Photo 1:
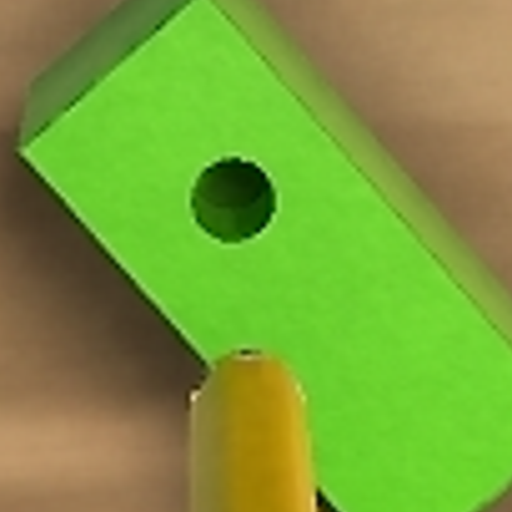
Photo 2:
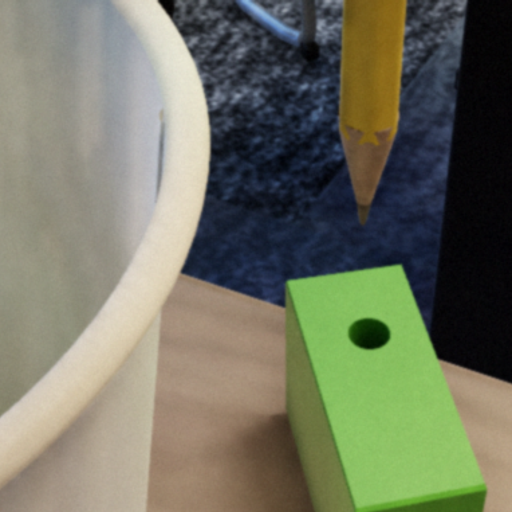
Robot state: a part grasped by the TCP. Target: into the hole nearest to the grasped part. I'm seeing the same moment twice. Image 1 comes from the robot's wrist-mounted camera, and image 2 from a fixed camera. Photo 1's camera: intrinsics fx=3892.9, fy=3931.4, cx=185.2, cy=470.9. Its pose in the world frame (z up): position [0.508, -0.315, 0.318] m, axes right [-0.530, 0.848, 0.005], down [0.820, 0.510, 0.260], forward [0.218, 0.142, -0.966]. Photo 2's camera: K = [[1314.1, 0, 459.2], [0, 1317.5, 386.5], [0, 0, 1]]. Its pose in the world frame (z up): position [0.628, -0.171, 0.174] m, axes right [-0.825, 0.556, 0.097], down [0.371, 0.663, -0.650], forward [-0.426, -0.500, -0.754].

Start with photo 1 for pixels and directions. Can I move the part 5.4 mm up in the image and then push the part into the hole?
Yes. It's already straight, so go ahead.
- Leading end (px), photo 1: (245, 352)
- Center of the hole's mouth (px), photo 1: (233, 200)
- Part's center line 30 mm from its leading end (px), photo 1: (250, 459)
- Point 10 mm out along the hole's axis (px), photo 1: (235, 227)
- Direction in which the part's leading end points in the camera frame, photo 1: [0.00, -0.24, 0.97]
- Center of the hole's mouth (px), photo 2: (369, 333)
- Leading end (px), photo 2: (362, 223)
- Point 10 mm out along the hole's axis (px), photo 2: (372, 285)
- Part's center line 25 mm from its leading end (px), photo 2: (371, 60)
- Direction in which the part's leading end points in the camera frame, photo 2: [-0.10, 0.66, 0.74]
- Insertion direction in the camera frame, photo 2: [-0.10, 0.65, 0.75]
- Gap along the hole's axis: 26.3 mm
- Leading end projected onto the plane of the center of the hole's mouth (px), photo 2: (355, 358)
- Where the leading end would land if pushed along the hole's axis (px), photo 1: (238, 271)
